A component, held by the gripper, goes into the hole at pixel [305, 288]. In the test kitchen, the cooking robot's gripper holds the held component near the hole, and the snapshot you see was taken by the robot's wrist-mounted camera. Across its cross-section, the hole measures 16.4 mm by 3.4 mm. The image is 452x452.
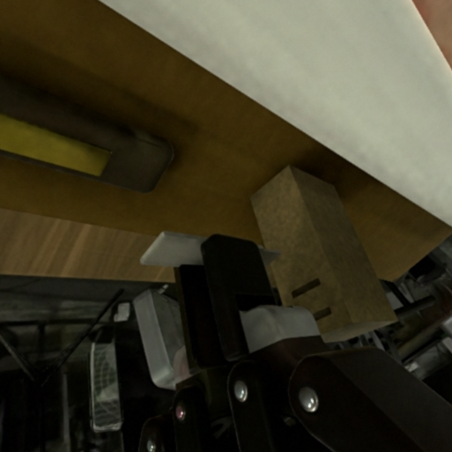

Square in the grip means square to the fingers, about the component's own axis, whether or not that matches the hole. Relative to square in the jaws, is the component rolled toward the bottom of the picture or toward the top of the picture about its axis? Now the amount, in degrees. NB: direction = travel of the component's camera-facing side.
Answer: 7° up
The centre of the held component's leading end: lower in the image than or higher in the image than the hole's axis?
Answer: Higher
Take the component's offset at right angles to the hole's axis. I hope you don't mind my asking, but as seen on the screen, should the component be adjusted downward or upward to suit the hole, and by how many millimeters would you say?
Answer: Downward, 10.2 mm
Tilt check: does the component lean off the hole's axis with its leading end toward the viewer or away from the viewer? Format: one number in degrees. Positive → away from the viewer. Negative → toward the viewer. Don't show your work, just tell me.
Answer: 1
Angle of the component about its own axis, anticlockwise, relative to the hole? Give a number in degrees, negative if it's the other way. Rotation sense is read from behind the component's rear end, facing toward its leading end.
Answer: 7
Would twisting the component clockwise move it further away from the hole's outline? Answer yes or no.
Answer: No
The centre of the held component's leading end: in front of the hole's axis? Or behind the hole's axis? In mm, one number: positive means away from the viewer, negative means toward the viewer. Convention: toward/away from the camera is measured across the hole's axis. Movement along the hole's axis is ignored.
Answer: 2.8
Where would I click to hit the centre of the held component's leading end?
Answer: (272, 260)
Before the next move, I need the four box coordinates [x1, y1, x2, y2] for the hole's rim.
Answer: [290, 277, 321, 298]
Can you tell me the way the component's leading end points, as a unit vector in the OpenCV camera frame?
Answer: [0.72, 0.16, 0.67]
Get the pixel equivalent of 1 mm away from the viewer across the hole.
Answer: 1.9
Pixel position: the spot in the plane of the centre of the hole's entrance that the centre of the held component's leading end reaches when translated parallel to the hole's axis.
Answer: (302, 265)
